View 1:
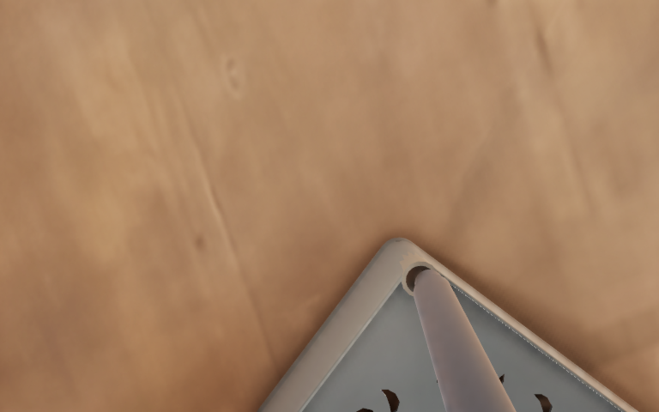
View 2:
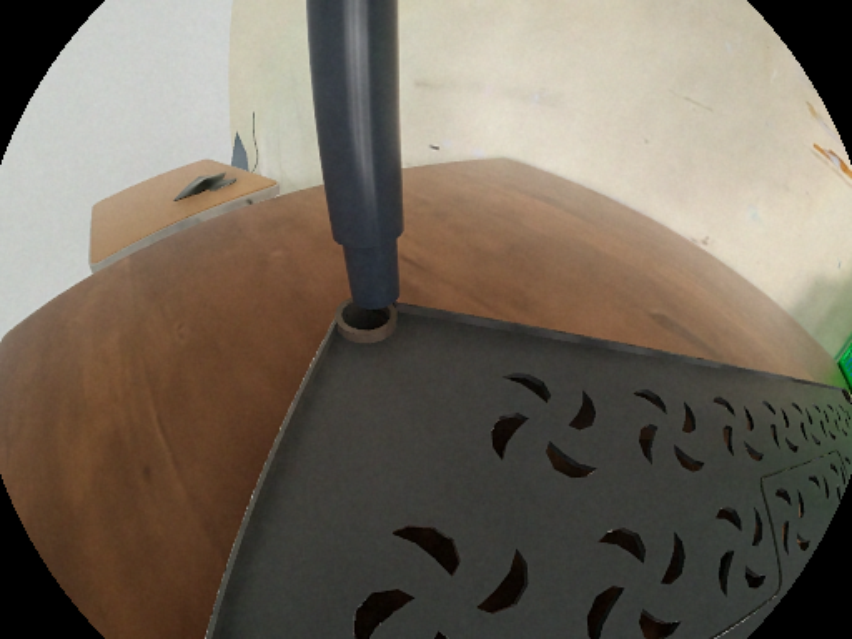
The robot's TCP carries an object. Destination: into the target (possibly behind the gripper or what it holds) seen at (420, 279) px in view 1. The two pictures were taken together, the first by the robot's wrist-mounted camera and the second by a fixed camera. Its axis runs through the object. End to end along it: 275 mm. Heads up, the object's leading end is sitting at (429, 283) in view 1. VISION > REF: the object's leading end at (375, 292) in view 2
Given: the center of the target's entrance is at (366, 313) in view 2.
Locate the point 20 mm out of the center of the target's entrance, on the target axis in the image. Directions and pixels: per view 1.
(429, 289)

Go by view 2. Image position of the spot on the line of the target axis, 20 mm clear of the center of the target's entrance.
(366, 246)

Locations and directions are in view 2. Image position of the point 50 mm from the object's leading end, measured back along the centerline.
(355, 80)

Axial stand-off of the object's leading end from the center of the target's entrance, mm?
6.4 mm

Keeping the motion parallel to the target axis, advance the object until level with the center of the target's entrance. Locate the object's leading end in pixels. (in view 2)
(375, 312)

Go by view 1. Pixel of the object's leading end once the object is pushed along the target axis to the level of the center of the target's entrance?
(426, 280)

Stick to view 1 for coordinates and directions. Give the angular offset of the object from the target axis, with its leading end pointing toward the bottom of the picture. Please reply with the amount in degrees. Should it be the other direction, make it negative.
0

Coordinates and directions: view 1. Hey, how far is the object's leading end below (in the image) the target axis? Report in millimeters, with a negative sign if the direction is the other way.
0.4

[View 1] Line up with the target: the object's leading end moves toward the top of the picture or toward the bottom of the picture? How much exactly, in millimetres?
Up, 0.4 mm

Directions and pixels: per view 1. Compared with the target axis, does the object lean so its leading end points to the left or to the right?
Right

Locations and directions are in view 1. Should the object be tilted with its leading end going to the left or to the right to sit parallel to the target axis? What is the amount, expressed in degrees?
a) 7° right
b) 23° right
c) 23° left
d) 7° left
d

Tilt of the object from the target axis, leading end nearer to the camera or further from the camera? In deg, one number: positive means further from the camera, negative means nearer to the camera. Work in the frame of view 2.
2

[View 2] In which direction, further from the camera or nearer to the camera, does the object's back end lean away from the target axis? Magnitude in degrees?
Nearer, 2°
